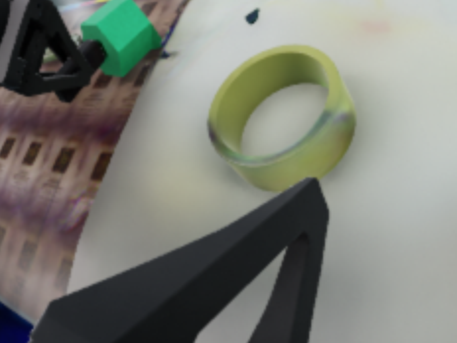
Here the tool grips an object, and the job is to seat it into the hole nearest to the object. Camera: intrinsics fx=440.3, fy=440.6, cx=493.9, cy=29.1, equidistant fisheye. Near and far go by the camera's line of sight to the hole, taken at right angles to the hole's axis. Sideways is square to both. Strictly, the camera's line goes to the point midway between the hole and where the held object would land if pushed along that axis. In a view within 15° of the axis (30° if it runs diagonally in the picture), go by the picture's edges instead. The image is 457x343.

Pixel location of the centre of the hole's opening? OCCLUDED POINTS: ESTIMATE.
[100, 51]
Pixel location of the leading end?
[97, 48]
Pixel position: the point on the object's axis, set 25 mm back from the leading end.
[80, 67]
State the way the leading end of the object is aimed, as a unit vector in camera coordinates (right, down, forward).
[0.06, -0.61, 0.79]
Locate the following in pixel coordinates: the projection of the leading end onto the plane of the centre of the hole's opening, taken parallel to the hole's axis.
[98, 47]
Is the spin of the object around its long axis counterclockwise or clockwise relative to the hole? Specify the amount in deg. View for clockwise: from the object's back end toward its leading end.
Hard to tell from this view: probably between 14 degrees clockwise and 23 degrees counterclockwise. I'd look again from closer, or from another side.
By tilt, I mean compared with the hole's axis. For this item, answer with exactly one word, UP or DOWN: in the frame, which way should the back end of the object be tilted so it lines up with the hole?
UP
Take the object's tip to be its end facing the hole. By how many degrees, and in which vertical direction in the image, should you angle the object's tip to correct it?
5° down
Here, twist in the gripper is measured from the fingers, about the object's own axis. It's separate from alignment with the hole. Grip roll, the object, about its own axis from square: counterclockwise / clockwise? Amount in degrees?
Hard to tell from this view: probably between 10 degrees clockwise and 27 degrees counterclockwise. A closer look or another angle would help.
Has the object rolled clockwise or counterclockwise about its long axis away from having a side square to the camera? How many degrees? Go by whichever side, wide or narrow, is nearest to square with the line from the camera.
Unclear from this view: somewhere between 35 degrees clockwise and 2 degrees counterclockwise. I'd look again from closer, or from another side.
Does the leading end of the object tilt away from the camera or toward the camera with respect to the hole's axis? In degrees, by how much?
0 degrees
